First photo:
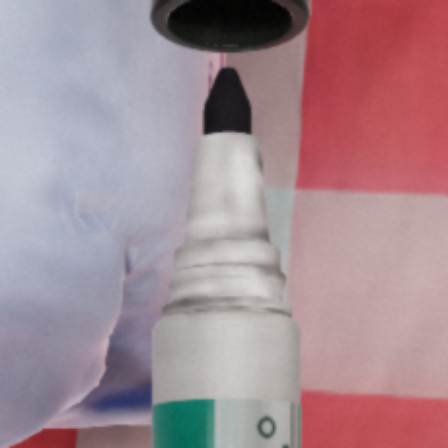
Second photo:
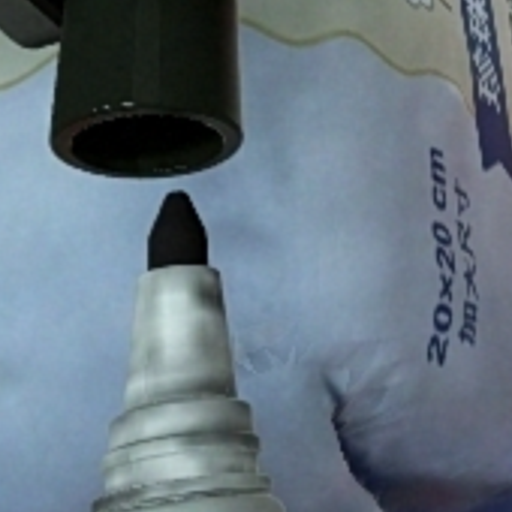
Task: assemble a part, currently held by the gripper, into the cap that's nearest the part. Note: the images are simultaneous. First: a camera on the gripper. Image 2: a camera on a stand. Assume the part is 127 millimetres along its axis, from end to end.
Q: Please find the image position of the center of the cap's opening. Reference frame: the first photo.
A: (229, 22)

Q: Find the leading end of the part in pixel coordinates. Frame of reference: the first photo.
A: (227, 69)

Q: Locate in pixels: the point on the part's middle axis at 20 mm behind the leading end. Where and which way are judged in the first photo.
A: (227, 260)

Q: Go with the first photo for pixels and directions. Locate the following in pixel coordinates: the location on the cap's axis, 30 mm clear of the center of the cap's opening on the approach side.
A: (224, 315)

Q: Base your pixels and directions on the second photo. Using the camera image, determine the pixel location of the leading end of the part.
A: (176, 193)

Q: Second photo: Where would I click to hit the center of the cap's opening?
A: (148, 145)

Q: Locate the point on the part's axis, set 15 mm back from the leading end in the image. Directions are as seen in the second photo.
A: (180, 364)

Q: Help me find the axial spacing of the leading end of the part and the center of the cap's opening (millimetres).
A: 3.0 mm

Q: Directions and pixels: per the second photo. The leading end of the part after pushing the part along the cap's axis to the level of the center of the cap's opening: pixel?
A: (177, 161)

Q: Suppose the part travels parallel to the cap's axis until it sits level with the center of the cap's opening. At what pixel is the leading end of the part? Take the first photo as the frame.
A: (228, 40)

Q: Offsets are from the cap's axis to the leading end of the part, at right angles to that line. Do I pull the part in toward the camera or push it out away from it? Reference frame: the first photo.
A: Pull it in toward the camera, 4.6 mm.

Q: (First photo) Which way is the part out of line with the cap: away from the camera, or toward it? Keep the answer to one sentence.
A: It is out of line away from the camera.

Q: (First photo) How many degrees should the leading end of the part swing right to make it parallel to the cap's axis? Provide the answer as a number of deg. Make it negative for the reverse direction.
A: +1

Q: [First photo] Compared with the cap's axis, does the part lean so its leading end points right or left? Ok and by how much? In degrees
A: left, 1°

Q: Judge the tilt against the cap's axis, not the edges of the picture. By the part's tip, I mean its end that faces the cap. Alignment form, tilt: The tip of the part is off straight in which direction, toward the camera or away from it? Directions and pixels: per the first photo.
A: The tip is off straight by 2° toward the camera.

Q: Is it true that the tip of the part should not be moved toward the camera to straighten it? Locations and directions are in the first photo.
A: Yes

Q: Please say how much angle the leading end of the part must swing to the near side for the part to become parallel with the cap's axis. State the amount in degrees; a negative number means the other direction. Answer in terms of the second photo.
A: -1
